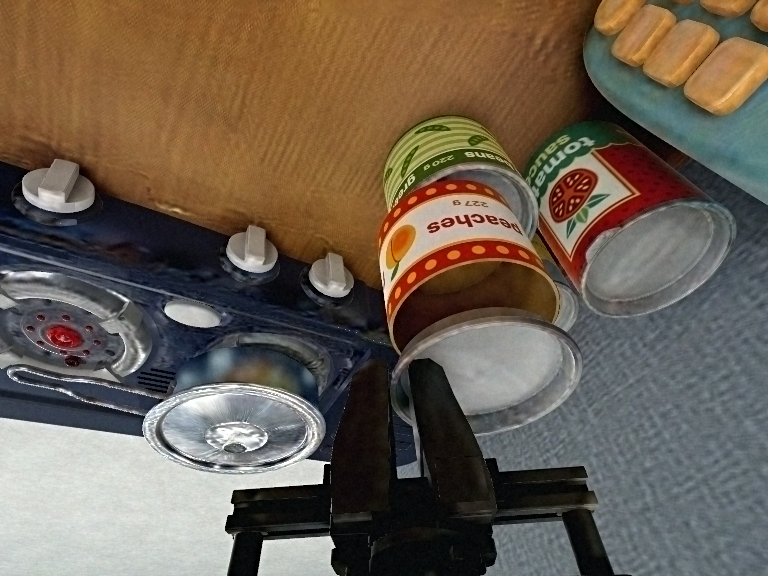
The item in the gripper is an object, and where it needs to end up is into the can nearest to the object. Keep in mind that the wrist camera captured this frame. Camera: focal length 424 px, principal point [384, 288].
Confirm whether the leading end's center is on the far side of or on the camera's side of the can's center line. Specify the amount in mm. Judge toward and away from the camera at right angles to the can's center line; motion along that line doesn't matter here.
far side, 3 mm
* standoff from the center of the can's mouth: 17 mm

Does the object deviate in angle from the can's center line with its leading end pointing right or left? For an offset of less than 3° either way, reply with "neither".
neither

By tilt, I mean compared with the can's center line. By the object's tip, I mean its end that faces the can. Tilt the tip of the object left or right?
Left
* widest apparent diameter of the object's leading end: 171 px
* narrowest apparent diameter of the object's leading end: 101 px
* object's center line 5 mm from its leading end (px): [482, 377]

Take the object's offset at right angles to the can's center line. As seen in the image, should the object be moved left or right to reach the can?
Right
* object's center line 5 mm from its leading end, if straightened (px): [482, 377]
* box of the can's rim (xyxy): [393, 260, 556, 372]
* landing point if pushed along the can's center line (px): [467, 330]
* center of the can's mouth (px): [473, 323]
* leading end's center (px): [478, 366]

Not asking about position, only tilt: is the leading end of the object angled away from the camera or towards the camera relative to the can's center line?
away

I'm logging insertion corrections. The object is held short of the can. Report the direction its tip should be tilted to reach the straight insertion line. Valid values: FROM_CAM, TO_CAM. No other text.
TO_CAM
